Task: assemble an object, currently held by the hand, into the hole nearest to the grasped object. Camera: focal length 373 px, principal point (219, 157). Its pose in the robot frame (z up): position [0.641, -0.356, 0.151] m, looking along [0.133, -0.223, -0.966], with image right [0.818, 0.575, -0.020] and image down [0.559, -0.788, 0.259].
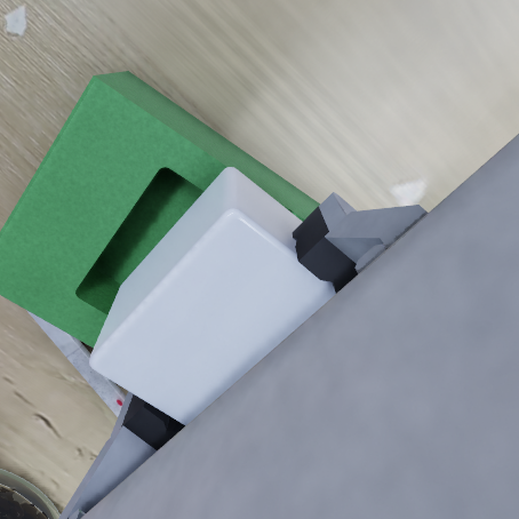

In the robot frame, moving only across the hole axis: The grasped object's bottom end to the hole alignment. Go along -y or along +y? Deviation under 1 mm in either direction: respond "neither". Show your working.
Move right ≈ -16.7 mm, along [0.85, 0.52, 0.00]
Move farther from the camera ≈ 4.5 mm, along [0.52, -0.85, 0.00]
y: -16.7 × 0.52 + 4.5 × -0.85 = -12.5 mm
Answer: -y

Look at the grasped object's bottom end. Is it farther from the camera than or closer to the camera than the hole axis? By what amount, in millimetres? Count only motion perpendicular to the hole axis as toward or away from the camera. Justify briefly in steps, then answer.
Leading end at (239, 280), hole at (188, 278)
Gap along the axis ≈ 6.2 mm
Pushed straight in, it lands at (239, 269)
Its miss has a component of 11.9 px closer to the camera
Scale that way ≈ 2.65 px/mm
Offset = 11.9 / 2.65 = 4.5 mm
Answer: closer, 4.5 mm

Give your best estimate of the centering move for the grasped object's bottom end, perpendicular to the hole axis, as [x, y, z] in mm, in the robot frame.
[-11.9, -12.6, 0.0]

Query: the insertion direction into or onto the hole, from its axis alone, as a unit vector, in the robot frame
[0.00, 0.00, -1.00]

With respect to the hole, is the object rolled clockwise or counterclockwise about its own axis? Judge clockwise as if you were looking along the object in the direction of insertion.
clockwise

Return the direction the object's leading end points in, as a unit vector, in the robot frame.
[-0.04, 0.03, -1.00]

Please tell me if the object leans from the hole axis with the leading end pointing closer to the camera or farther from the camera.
closer

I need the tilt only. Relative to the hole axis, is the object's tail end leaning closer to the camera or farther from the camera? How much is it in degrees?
farther, 3 degrees

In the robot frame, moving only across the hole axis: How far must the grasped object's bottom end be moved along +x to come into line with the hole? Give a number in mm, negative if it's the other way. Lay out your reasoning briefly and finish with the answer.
Move right ≈ -16.7 mm, along [0.85, 0.52, 0.00]
Move farther from the camera ≈ 4.5 mm, along [0.52, -0.85, 0.00]
x: -16.7 × 0.85 + 4.5 × 0.52 = -11.9 mm
Answer: -11.9

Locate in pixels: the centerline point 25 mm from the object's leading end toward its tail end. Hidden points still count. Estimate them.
(243, 341)

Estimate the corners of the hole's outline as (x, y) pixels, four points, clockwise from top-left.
(162, 163), (308, 260), (209, 375), (72, 294)

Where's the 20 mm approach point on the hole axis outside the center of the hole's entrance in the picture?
(181, 318)

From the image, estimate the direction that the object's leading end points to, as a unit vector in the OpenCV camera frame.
[0.01, -0.30, 0.95]

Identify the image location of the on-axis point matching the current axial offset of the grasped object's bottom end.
(186, 289)

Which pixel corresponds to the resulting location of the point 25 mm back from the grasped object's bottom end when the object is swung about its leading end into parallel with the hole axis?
(242, 337)

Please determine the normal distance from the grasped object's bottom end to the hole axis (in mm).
17.3 mm
